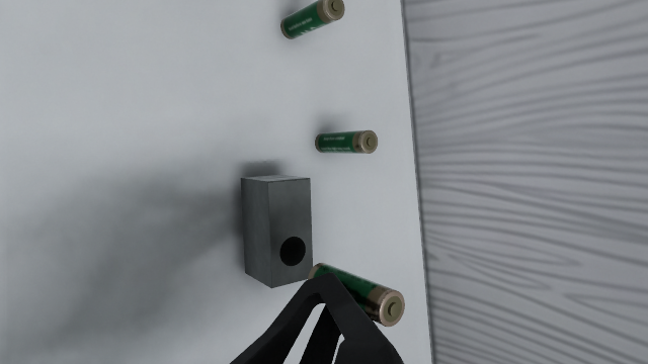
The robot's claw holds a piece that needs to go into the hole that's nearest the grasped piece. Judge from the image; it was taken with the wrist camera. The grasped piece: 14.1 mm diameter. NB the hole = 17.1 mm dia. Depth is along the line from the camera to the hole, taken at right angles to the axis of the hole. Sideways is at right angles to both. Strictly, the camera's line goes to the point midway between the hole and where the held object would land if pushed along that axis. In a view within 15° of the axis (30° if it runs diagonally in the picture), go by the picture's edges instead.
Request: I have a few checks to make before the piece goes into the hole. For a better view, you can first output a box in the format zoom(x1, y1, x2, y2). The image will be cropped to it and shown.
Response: zoom(240, 184, 420, 364)
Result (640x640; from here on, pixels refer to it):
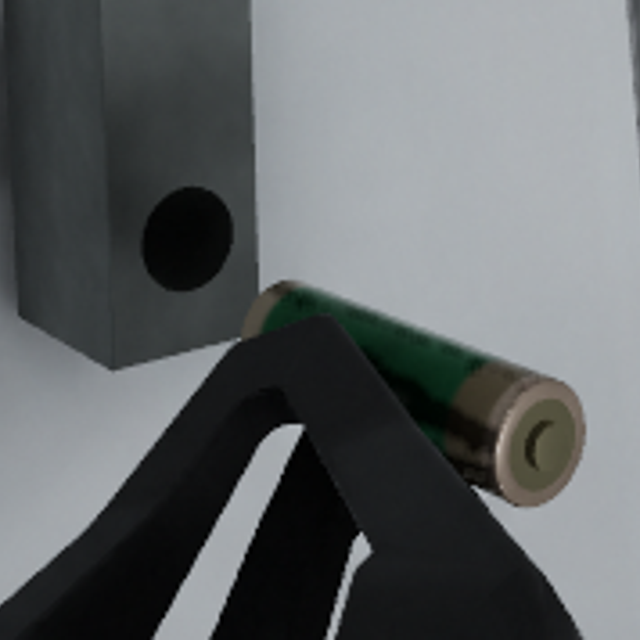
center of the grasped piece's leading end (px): [281, 329]
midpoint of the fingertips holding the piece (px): [322, 376]
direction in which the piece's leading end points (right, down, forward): [-0.58, -0.06, 0.81]
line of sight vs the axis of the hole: 33.7°
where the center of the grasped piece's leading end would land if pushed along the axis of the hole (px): [137, 265]
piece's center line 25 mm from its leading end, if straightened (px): [398, 382]
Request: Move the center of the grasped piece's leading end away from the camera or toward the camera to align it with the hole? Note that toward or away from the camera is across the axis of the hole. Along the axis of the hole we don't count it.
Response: away
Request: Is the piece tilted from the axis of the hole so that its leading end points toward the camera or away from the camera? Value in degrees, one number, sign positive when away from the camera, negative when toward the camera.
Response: -0.2
